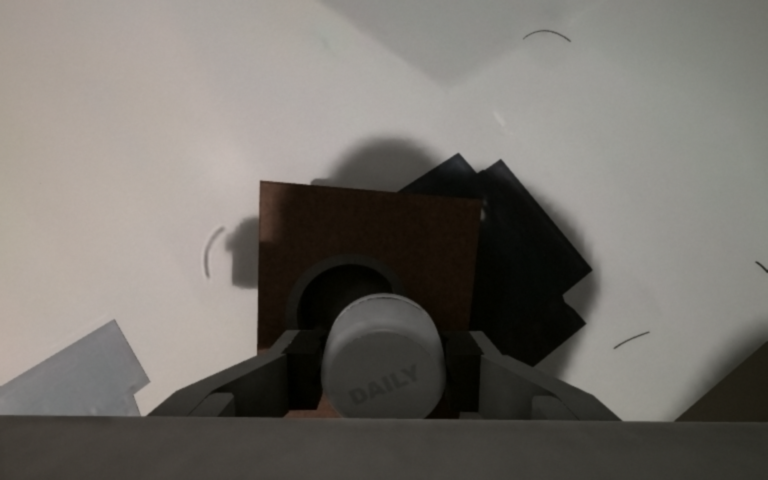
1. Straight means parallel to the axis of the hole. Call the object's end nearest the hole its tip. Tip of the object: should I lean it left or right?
Left.

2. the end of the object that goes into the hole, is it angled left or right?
right

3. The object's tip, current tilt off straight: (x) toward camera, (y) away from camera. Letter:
x

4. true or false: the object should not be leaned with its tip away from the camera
false

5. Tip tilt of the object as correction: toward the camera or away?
As correction, the tip should be tilted 3° away from the camera.

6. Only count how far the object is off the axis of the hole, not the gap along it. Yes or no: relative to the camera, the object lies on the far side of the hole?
Yes

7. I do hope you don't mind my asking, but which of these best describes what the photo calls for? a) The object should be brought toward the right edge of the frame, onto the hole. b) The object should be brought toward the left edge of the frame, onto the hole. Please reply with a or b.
b

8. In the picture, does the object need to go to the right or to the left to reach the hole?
It needs to go to the left.
